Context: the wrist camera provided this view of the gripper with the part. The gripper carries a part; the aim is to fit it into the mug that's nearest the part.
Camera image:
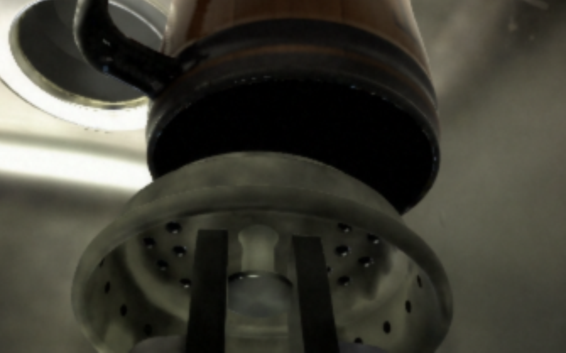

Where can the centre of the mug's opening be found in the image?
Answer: (290, 176)
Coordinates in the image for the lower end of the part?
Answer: (259, 236)
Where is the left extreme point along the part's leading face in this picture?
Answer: (137, 235)
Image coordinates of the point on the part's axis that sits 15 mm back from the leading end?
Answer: (258, 290)
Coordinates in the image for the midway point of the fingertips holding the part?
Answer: (257, 260)
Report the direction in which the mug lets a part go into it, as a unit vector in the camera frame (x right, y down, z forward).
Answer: [0.05, -0.72, 0.69]
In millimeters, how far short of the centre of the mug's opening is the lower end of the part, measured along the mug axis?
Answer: 21.5 mm
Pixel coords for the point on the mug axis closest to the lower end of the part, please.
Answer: (292, 245)
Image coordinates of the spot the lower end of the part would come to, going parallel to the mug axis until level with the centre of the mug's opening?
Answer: (260, 166)
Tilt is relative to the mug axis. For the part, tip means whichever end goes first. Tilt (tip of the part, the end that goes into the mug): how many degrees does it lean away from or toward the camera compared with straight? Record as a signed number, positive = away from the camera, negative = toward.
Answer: 10°
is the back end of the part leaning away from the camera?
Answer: no
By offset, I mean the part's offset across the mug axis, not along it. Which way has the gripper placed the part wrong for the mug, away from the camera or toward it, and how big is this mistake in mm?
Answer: Toward the camera, 4.8 mm.
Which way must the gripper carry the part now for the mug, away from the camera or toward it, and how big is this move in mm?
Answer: Away from the camera, 4.8 mm.
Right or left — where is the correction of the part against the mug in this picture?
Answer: Right
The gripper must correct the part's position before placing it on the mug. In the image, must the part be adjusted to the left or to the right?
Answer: To the right
